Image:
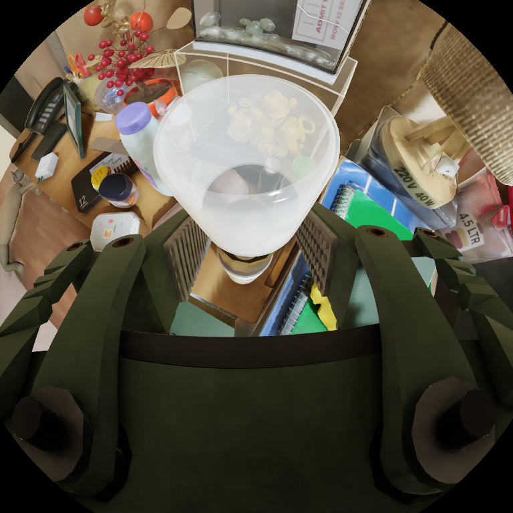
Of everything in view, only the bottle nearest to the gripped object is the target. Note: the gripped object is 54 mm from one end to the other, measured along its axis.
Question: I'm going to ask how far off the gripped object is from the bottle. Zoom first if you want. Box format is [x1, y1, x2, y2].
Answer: [120, 20, 380, 280]
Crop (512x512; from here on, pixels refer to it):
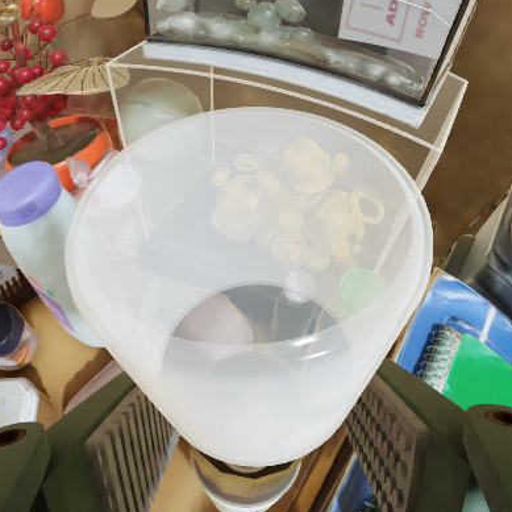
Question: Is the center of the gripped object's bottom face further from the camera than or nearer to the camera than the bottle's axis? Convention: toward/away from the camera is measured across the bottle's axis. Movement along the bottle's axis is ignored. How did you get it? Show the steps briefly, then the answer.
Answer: Bottom at (256, 365), bottle at (251, 414)
Gap along the axis ≈ 28.0 mm
Pushed straight on, it lands at (252, 403)
Its miss has a component of 11.0 px further from the camera
Scale that way ≈ 3.22 px/mm
Offset = 11.0 / 3.22 = 3.4 mm
Answer: Further
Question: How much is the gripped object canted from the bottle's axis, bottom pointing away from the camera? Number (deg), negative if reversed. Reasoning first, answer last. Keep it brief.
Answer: If it were straight, the gripped object would be seen about 24° from end-on
It's seen about 22° from end-on
Its tail end leans 24 - 22 = 2° nearer to the camera, so its bottom points further from the camera
Answer: 2
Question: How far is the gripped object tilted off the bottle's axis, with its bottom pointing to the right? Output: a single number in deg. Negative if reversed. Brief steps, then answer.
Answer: Bottom at (256, 365)
50 mm back along its center line: (246, 218)
If it were straight, that would be at (278, 210)
The difference has a component of 29.8 px to the left
At about 8.12 px/mm, that's 29.8 / 8.12 = 3.7 mm
Its tail end leans asin(3.7 / 50) = 4° that way, so its bottom points to the right
Answer: 4
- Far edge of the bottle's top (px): (259, 352)
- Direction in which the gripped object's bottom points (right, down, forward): [0.00, 0.14, 0.99]
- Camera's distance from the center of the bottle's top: 12.1 cm
